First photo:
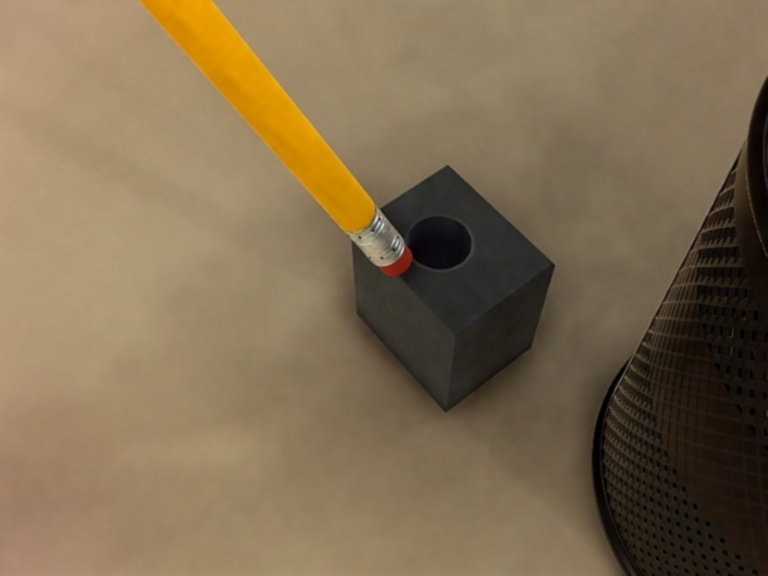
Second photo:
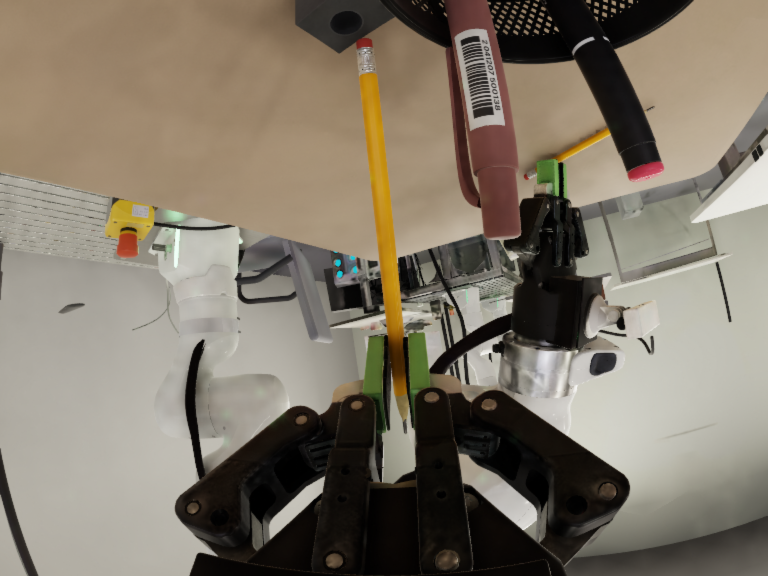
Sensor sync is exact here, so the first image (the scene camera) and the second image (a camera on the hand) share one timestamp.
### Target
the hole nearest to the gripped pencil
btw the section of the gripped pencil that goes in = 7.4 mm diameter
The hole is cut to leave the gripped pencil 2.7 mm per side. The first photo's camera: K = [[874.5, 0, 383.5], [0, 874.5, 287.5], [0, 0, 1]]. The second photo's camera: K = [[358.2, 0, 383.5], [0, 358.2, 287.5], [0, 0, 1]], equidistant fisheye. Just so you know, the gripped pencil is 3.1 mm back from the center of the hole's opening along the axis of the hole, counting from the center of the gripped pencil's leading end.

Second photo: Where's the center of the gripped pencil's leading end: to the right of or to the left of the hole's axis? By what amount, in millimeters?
Right, 5.8 mm
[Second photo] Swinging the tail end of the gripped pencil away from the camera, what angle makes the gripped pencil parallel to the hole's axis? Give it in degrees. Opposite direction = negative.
-25
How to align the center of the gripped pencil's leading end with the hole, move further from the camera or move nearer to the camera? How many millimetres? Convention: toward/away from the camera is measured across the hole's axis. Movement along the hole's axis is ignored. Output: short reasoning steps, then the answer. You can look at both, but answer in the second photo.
The second photo: leading end at [363, 40], hole at [346, 23]
The first photo: leading end at [397, 262], hole at [439, 242]
Let g be the gap along the axis, d the offset away from the second photo's camera, and s the offset to the right in the second photo
s ≈ 5.8 mm
In the second photo it looks 9.0 mm out along the axis: 0.6 g + 0.8 d - 0.02 s = 9.0
In the first photo it looks -7.8 mm across the axis (right is positive): -0.98 d + 0.2 s = -7.8
Solving: g = 3.0 mm, d = 9.1 mm
Answer: Nearer, 9.1 mm
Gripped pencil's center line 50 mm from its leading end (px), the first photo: [254, 93]
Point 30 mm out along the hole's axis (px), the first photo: [447, 143]
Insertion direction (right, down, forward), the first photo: [0.01, 0.52, 0.86]
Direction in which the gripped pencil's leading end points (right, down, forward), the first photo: [0.44, 0.48, 0.76]
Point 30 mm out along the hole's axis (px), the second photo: [354, 70]
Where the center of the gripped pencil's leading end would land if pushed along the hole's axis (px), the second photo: [363, 36]
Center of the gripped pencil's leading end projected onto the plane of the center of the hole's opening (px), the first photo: [397, 270]
